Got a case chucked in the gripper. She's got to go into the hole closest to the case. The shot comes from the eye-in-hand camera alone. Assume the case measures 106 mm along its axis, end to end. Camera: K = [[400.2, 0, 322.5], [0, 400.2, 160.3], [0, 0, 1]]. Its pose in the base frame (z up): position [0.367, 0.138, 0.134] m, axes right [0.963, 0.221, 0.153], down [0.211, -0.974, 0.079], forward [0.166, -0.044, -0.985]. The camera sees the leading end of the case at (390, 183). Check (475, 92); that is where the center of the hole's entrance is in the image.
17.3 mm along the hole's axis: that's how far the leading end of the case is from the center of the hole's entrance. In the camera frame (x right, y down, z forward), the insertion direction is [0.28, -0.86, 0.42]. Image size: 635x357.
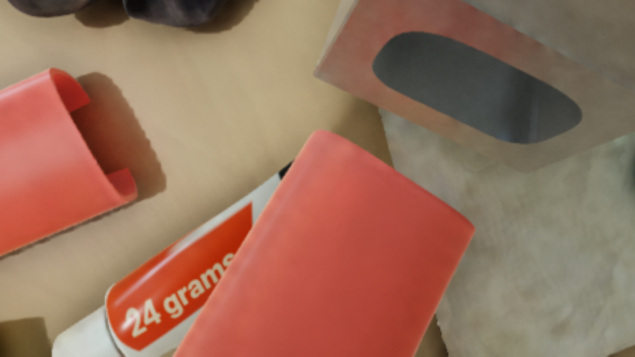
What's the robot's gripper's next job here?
Tilt the case's rear end 14 degrees to the right, pivoting on its leading end. Shift the case 13.6 mm to the right and 14.3 mm nearer to the camera. Then slide it straight in.
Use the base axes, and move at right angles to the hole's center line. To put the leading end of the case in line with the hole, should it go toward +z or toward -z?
+z
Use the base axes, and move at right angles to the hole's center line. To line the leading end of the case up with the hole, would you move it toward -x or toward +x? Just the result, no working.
+x
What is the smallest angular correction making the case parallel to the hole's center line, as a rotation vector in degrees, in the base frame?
[-6, 7, 11]
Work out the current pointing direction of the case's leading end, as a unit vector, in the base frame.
[0.38, 0.87, -0.32]
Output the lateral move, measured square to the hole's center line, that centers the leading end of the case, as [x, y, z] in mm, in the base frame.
[7.1, 7.1, 16.9]
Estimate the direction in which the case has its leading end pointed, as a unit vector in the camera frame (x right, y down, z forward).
[0.51, -0.79, 0.34]
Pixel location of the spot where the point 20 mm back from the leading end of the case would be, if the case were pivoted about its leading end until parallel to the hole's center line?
(369, 270)
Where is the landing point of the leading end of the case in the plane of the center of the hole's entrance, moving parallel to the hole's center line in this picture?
(405, 120)
